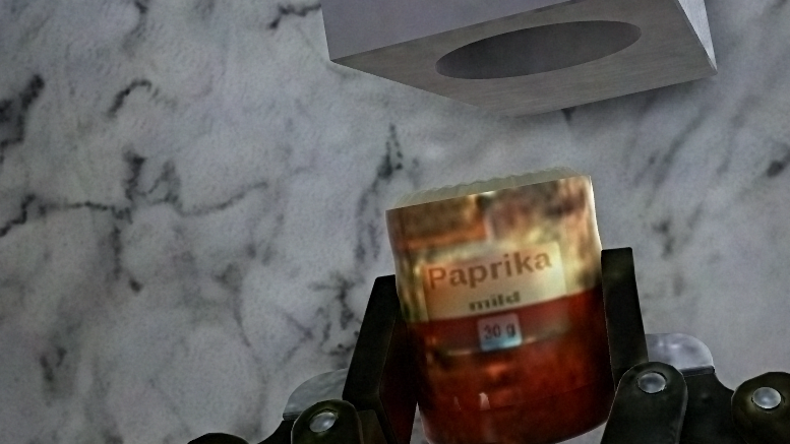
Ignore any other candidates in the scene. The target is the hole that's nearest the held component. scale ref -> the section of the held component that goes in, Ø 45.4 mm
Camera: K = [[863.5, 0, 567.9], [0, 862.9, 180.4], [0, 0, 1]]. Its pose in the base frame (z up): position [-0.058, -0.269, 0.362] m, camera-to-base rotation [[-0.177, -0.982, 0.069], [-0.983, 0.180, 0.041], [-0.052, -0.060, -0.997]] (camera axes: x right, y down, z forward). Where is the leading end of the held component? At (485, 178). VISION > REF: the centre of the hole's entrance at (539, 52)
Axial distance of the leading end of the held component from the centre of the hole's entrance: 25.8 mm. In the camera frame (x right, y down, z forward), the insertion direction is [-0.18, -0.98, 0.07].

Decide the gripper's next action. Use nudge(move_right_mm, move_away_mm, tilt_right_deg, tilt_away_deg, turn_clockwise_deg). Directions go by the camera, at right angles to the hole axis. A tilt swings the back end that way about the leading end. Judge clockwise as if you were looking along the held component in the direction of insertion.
nudge(16.4, 0.7, 0, -3, 0)
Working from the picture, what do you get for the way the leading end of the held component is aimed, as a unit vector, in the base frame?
[1.00, 0.00, 0.06]
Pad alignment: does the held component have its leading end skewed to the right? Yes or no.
No
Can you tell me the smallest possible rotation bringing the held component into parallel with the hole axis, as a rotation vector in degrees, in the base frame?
[0, 3, 0]
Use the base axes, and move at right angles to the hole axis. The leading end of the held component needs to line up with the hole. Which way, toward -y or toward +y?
-y
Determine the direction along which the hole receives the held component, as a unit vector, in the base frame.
[1.00, 0.00, 0.00]
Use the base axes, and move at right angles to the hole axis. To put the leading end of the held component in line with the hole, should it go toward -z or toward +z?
-z
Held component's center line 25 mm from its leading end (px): (505, 291)
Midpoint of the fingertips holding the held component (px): (510, 290)
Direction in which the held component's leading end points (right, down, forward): [-0.18, -0.98, 0.01]
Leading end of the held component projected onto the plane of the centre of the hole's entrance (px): (465, 64)
